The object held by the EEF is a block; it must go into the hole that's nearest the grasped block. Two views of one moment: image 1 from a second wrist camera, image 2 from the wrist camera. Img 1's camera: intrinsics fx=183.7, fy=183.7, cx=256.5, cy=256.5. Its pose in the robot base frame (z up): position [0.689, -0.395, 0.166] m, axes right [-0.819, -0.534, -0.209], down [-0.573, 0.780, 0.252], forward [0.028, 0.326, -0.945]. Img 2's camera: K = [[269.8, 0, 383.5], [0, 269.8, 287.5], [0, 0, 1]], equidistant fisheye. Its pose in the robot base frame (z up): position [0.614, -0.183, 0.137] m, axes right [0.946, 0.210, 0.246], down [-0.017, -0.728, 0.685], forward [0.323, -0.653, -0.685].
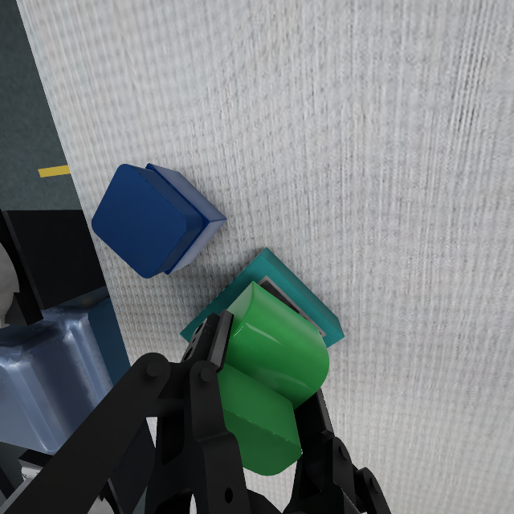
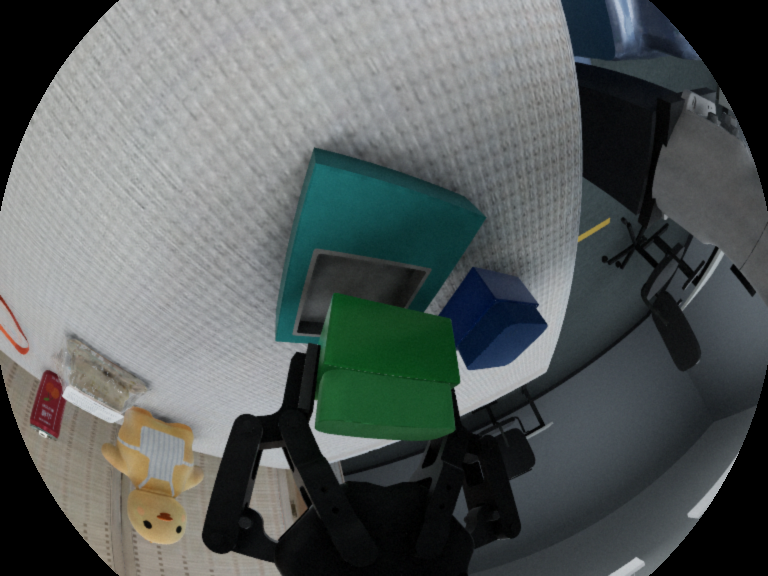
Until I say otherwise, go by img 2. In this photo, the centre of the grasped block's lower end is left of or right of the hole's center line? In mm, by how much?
right, 5.3 mm
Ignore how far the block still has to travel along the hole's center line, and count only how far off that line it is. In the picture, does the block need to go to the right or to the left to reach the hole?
It needs to go to the left.
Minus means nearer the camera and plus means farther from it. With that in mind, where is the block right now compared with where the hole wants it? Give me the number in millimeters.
+8.7 mm
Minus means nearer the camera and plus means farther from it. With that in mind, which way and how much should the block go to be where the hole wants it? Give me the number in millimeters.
-8.7 mm
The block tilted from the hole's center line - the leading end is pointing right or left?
right
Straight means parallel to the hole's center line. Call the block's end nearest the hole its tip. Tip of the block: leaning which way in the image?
Right
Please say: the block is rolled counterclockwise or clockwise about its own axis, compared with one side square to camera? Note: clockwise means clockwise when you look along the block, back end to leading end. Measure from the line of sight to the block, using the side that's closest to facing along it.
clockwise
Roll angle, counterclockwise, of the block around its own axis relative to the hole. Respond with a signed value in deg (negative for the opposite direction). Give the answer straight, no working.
4
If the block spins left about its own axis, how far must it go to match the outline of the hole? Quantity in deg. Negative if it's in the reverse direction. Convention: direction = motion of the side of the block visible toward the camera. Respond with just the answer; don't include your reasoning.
-4
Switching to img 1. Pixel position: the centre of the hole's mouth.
(266, 328)
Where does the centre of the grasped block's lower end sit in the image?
(258, 334)
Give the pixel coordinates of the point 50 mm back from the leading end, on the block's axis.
(263, 406)
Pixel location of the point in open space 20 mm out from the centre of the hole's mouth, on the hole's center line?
(262, 344)
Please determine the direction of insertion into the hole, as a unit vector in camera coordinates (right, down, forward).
[0.21, -0.25, 0.94]
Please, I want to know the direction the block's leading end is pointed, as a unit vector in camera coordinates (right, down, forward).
[-0.04, -0.31, 0.95]
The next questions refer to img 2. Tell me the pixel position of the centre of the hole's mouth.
(358, 304)
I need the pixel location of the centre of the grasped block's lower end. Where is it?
(376, 338)
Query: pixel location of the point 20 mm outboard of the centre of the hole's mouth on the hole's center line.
(364, 330)
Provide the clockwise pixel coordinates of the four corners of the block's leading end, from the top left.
(333, 291), (452, 318), (405, 368), (315, 353)
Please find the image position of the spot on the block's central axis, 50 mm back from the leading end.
(375, 423)
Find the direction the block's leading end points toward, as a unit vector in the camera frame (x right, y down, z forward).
[0.00, -0.73, 0.68]
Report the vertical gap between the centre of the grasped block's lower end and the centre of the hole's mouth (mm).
22.0 mm
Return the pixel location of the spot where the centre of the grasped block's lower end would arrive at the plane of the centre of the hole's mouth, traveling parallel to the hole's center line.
(368, 310)
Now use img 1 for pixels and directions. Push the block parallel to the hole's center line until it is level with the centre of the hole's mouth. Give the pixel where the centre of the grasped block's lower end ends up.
(263, 317)
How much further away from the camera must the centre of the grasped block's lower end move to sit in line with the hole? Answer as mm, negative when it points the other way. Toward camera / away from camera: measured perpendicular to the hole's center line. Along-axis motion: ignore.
8.8
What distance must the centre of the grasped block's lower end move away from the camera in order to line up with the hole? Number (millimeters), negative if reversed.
8.8
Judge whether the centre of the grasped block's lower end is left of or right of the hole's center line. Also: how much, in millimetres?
left, 5.1 mm
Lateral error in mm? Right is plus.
-5.1 mm
